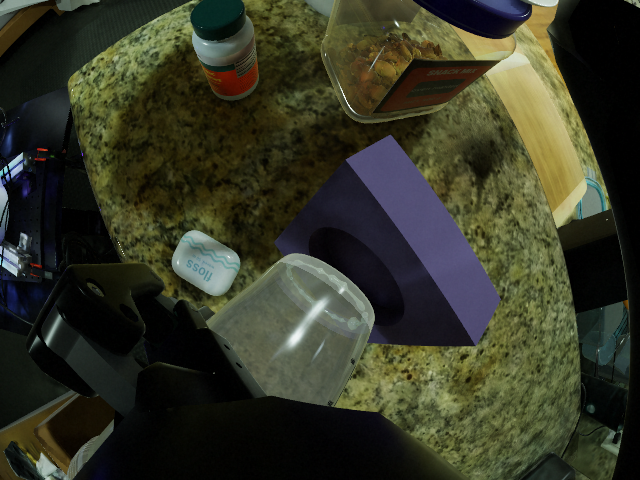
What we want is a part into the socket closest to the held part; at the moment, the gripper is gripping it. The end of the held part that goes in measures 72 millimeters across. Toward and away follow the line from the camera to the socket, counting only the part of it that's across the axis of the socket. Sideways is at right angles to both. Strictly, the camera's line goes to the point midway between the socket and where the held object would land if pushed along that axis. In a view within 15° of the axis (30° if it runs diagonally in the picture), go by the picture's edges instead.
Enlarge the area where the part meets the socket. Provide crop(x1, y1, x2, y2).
crop(240, 110, 520, 390)
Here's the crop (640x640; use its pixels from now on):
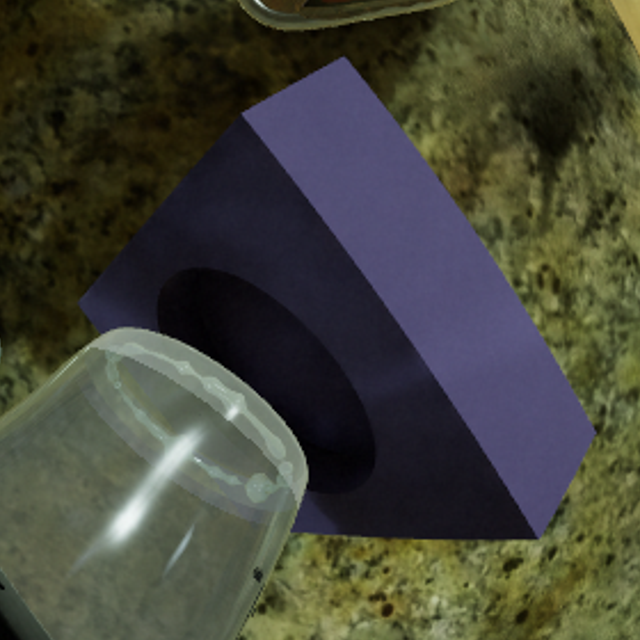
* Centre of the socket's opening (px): (256, 390)
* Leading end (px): (204, 410)
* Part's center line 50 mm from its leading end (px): (88, 559)
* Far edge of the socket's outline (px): (214, 425)
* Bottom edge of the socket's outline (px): (351, 493)
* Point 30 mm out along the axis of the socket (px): (173, 465)
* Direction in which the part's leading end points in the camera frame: [0.58, -0.67, 0.47]
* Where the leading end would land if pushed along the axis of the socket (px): (228, 389)
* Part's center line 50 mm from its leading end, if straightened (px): (61, 533)

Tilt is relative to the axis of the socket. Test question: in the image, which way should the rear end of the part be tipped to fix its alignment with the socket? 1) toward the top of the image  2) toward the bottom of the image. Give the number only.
1

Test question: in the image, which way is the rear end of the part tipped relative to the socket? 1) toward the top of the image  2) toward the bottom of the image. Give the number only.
2

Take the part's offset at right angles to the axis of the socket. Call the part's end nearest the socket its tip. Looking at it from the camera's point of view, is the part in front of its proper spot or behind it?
behind

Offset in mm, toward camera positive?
-11.7 mm
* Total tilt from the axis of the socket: 11°
